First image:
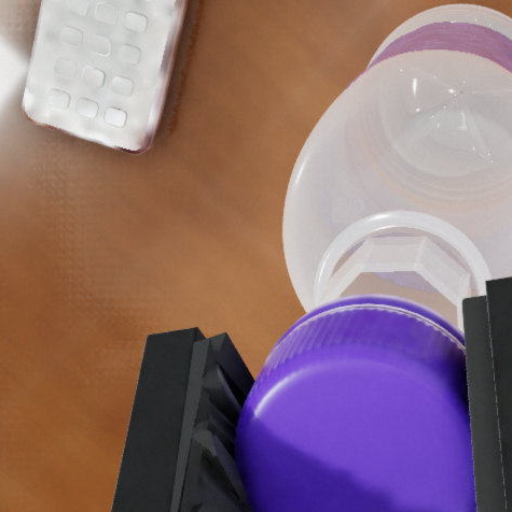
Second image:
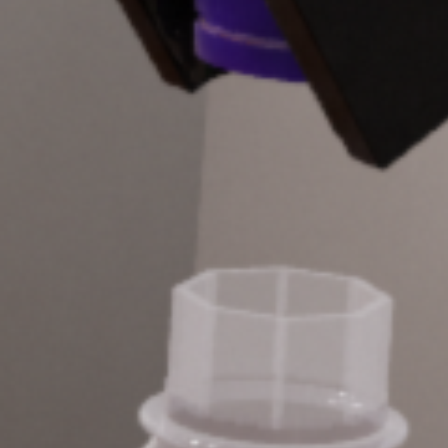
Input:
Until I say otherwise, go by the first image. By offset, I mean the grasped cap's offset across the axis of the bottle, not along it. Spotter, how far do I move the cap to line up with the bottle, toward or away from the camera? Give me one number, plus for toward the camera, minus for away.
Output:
-2.8 mm
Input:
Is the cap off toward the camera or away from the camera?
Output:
toward the camera
